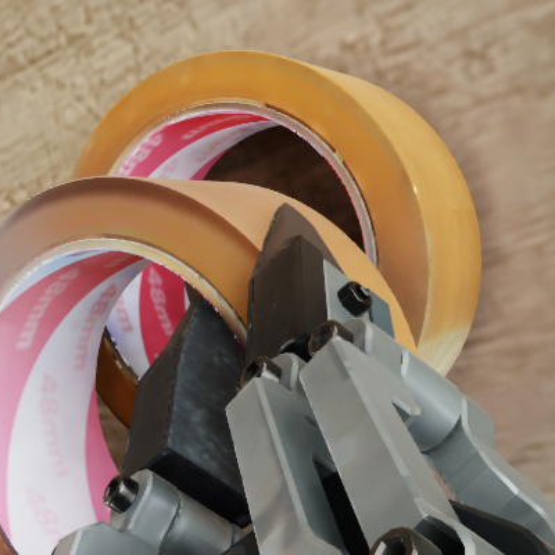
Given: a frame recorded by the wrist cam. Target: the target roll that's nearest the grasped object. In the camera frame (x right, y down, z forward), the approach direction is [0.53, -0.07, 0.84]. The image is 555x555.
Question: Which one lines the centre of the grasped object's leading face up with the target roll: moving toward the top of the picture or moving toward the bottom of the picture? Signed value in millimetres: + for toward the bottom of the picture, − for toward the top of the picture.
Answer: -31
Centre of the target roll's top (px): (218, 269)
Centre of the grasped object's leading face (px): (217, 399)
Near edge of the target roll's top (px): (421, 209)
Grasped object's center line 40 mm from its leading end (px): (113, 433)
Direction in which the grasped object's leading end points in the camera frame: [0.54, -0.06, 0.84]
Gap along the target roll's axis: 4 mm
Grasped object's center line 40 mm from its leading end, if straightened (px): (116, 436)
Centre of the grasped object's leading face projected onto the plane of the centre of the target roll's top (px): (225, 396)
